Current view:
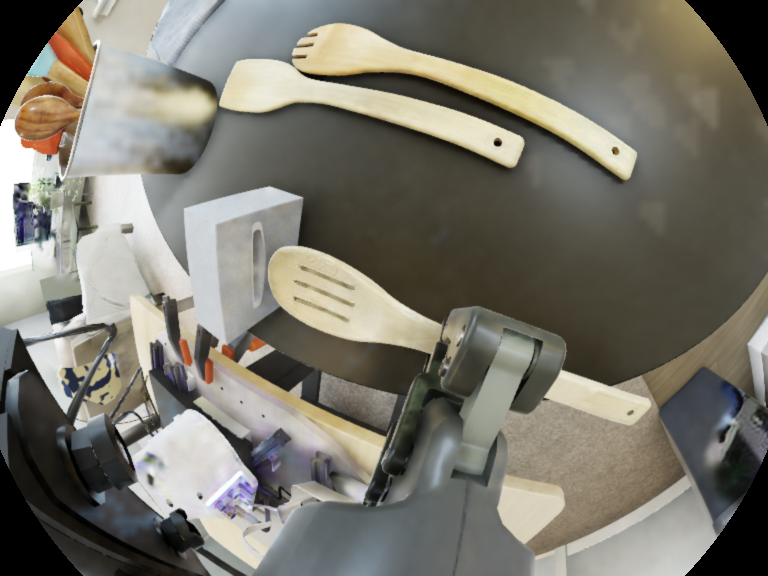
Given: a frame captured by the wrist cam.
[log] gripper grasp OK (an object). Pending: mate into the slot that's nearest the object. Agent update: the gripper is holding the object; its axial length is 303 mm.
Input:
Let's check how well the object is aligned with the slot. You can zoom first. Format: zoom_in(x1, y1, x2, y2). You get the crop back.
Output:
zoom_in(210, 110, 500, 400)
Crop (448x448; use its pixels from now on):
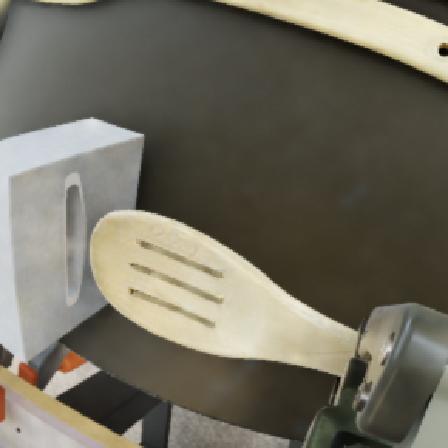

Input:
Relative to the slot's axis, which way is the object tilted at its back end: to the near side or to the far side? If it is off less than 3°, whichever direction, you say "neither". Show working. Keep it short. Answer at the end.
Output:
If it were straight, the object would be seen about 55° from end-on
It's seen about 57° from end-on
Its back end leans 57 - 55 = 2° to the far side, so its leading end points to the near side
=> neither

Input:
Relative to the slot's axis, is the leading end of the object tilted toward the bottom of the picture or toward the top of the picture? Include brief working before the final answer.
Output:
Leading end at x=90, y=248
50 mm back along its center line: x=183, y=288
If it were straight, that would be at x=178, y=293
The difference has a component of 6.9 px toward the top of the picture
At about 2.4 px/mm, that's 6.9 / 2.4 = 2.9 mm
Its back end leans asin(2.9 / 50) = 3° that way, so its leading end points toward the bottom of the picture
=> down

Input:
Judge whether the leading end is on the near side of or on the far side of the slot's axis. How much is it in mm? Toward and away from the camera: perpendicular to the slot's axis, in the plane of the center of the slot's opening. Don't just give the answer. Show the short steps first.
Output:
Leading end at x=90, y=248, slot at x=75, y=242
Gap along the axis ≈ 6.0 mm
Pushed straight in, it lands at x=81, y=243
Its miss has a component of 5.7 px to the far side
Scale that way ≈ 1.27 px/mm
Offset = 5.7 / 1.27 = 4.5 mm
=> far side, 4.5 mm

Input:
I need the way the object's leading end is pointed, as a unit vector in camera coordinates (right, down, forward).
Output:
[-0.92, -0.36, 0.17]
